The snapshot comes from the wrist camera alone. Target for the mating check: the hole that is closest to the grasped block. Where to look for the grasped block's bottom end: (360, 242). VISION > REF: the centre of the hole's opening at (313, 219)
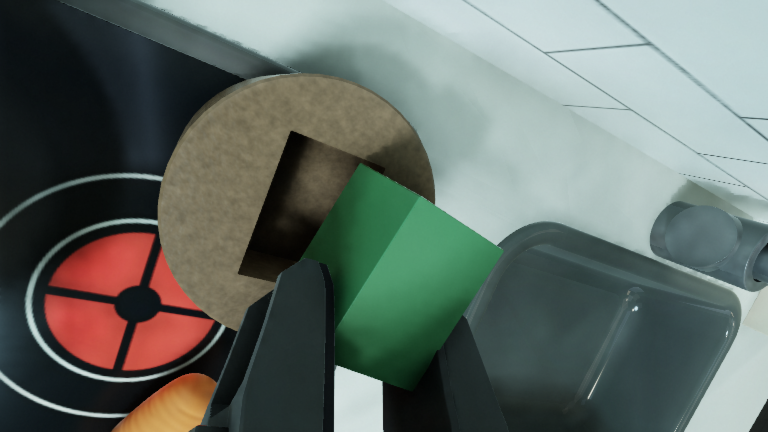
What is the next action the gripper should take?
Twist the grasped block 11° anticlockwise, as seen from its rear end. Move the grasped block 12.7 mm to the left and 7.8 mm toward the top of the picture. Then guide it straight in.
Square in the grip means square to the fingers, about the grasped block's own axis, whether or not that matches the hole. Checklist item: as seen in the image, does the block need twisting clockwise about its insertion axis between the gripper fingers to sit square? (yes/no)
No
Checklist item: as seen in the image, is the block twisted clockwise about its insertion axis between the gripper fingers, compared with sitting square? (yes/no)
Yes
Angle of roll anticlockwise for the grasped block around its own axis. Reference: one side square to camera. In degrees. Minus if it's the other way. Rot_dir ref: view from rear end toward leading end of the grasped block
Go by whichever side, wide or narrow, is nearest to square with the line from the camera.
17
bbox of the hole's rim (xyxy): [237, 130, 385, 295]
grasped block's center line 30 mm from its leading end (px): (403, 288)
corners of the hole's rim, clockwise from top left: (290, 130), (385, 167), (333, 295), (237, 274)
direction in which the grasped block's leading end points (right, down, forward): [-0.37, -0.29, 0.88]
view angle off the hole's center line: 22°
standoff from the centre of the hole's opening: 2.0 mm
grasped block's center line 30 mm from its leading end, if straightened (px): (403, 287)
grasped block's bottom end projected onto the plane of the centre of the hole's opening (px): (358, 239)
